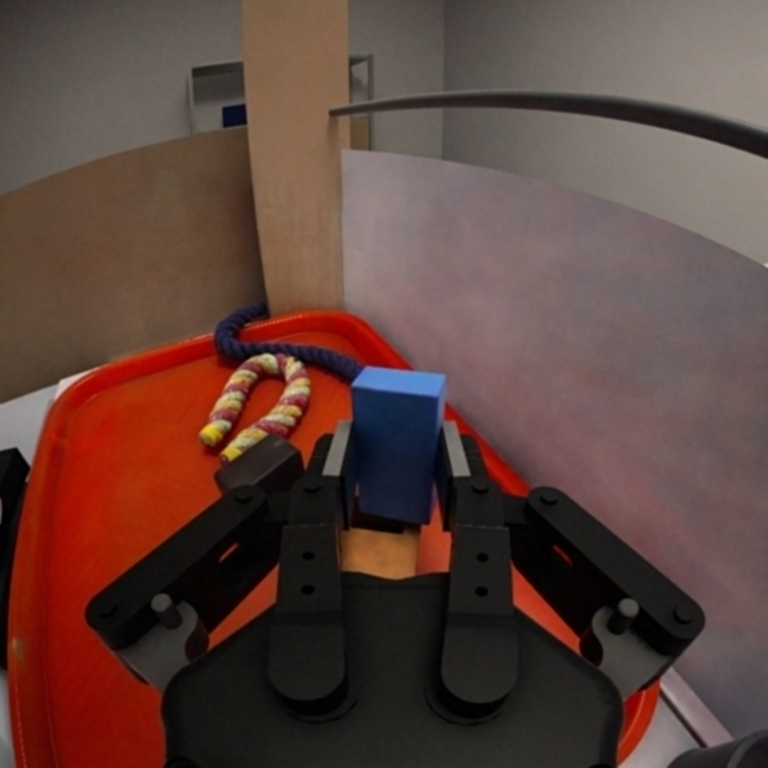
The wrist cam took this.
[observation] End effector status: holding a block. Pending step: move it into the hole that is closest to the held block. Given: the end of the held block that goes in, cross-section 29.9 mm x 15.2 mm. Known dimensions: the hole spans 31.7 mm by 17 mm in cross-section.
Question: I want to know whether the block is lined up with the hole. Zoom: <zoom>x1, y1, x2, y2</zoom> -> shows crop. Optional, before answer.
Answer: <zoom>310, 390, 530, 610</zoom>
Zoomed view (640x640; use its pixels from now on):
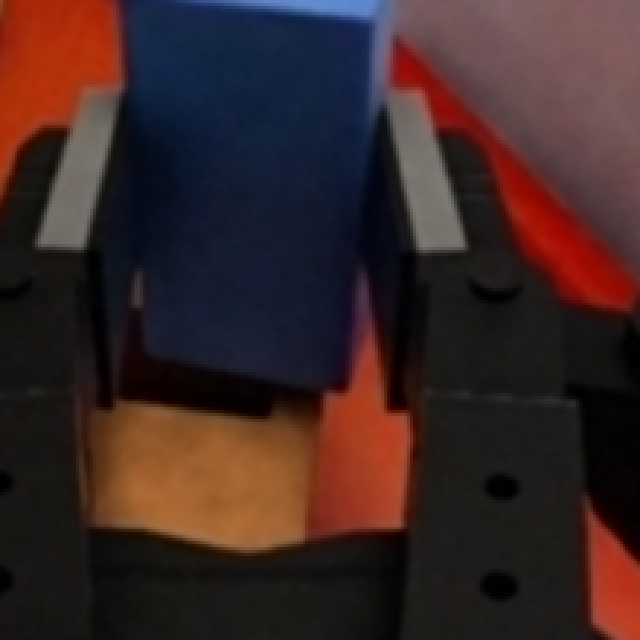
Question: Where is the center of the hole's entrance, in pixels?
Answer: x=172, y=358
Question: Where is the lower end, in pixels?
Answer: x=258, y=342
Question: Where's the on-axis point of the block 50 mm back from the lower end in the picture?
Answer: x=256, y=45
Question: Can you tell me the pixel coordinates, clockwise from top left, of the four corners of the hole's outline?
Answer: x=81, y=299, x=286, y=326, x=271, y=420, x=54, y=389
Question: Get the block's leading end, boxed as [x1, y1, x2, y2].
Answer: [143, 289, 370, 398]
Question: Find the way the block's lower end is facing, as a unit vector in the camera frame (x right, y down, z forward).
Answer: [0.03, 0.88, 0.47]
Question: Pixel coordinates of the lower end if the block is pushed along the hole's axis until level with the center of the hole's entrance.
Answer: x=258, y=361
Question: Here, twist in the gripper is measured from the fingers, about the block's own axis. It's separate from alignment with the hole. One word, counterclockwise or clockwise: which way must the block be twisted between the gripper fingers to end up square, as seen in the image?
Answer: counterclockwise
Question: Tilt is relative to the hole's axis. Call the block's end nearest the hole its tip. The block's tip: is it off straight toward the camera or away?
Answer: Toward, by 8.4°.
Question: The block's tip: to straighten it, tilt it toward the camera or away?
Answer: Away, by 8.4°.
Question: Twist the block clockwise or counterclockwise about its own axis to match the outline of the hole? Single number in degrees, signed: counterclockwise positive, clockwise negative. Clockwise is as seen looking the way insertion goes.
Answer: 7.9
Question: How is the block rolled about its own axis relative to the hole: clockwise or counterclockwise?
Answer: clockwise
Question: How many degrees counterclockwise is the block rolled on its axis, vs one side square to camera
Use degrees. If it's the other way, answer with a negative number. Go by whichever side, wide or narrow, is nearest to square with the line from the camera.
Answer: -15.7
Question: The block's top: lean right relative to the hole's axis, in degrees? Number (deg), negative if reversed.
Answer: -1.2
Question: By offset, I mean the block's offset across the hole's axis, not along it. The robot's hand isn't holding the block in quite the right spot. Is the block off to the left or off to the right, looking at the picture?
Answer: It's off to the right.
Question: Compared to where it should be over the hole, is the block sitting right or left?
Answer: right
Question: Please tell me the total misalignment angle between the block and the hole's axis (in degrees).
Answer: 8.5°
